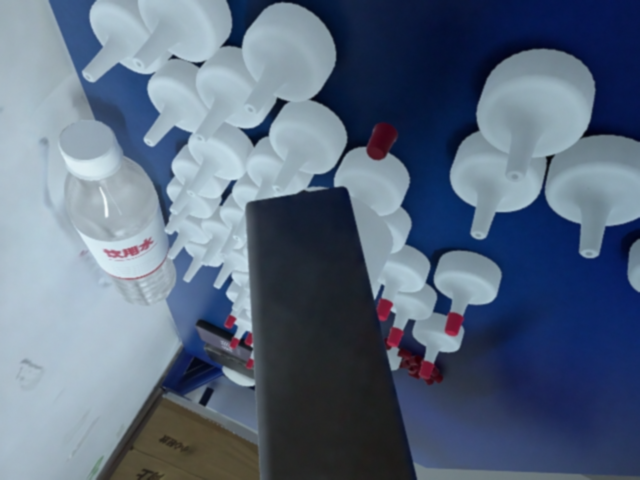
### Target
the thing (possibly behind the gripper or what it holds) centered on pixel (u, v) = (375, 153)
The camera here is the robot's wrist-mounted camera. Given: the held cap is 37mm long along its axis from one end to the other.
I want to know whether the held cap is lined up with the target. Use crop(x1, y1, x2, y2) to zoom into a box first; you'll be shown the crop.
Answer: crop(240, 130, 430, 320)
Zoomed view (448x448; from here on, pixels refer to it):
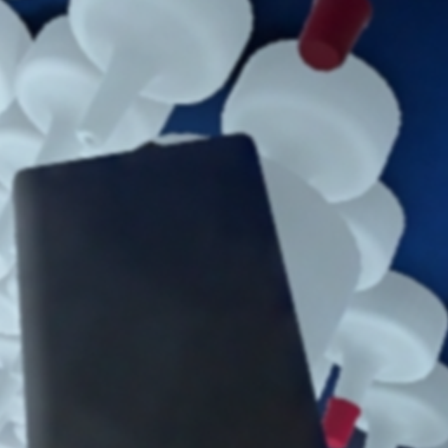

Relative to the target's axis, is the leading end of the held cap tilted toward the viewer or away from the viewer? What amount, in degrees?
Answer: toward, 1 degree

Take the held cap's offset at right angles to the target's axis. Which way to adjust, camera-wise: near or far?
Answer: Near.

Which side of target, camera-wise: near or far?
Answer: Far.

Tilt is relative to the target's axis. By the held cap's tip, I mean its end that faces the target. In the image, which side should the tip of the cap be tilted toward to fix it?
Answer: Left
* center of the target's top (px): (319, 56)
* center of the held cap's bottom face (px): (239, 223)
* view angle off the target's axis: 49 degrees
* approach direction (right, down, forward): [0.39, -0.79, 0.47]
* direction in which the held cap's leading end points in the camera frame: [0.44, -0.78, 0.45]
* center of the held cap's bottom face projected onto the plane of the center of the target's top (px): (311, 74)
